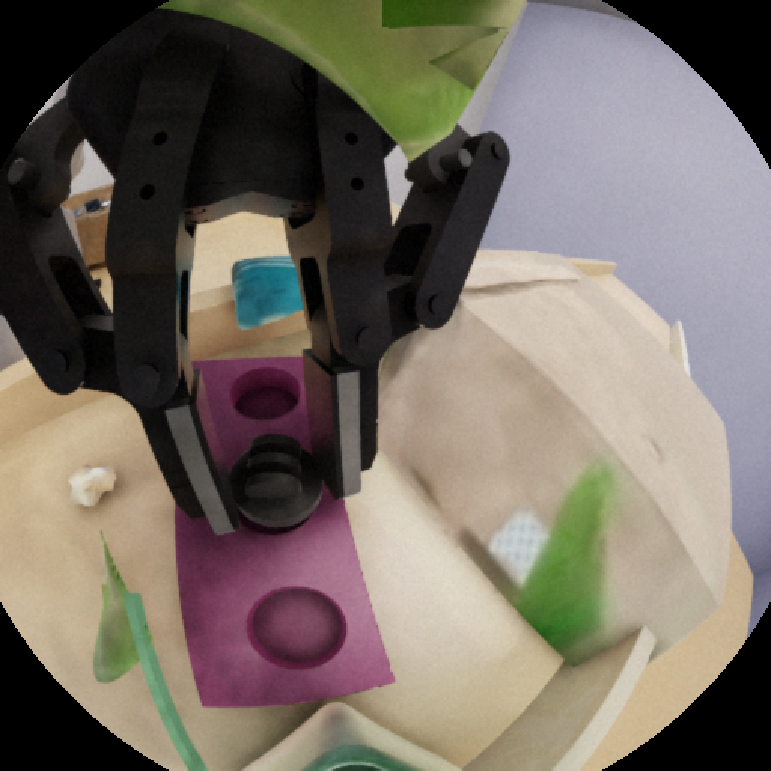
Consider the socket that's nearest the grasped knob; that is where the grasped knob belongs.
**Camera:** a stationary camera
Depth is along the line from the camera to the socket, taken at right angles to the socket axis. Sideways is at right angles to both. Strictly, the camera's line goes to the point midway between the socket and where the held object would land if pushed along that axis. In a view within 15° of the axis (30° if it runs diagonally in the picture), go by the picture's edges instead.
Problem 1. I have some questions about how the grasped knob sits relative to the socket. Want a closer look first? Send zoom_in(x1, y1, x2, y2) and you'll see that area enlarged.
zoom_in(200, 400, 390, 590)
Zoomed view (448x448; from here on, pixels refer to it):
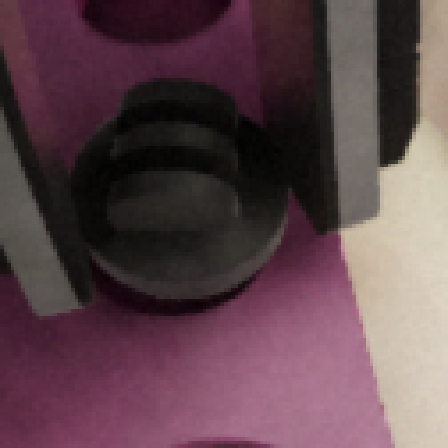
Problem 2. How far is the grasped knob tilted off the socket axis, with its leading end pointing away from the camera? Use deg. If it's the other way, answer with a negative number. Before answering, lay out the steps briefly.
Leading end at [182, 210]
20 mm back along its center line: [170, 136]
If it were straight, that would be at [171, 146]
The difference has a component of 9.4 px further from the camera
At about 8.09 px/mm, that's 9.4 / 8.09 = 1.2 mm
Its upper end leans asin(1.2 / 20) = 3° that way, so its leading end points nearer to the camera
=> -3
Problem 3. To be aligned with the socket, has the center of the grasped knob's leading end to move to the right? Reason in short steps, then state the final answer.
Leading end at [182, 210], socket at [170, 223]
Gap along the axis ≈ 6.4 mm
Pushed straight in, it lands at [185, 225]
Its miss has a component of 13.8 px to the right
Scale that way ≈ 6.87 px/mm
Offset = 13.8 / 6.87 = 2.0 mm
=> no
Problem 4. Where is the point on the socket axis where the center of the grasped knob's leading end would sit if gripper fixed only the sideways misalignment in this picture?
[167, 208]
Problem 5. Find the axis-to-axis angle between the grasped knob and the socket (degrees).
3
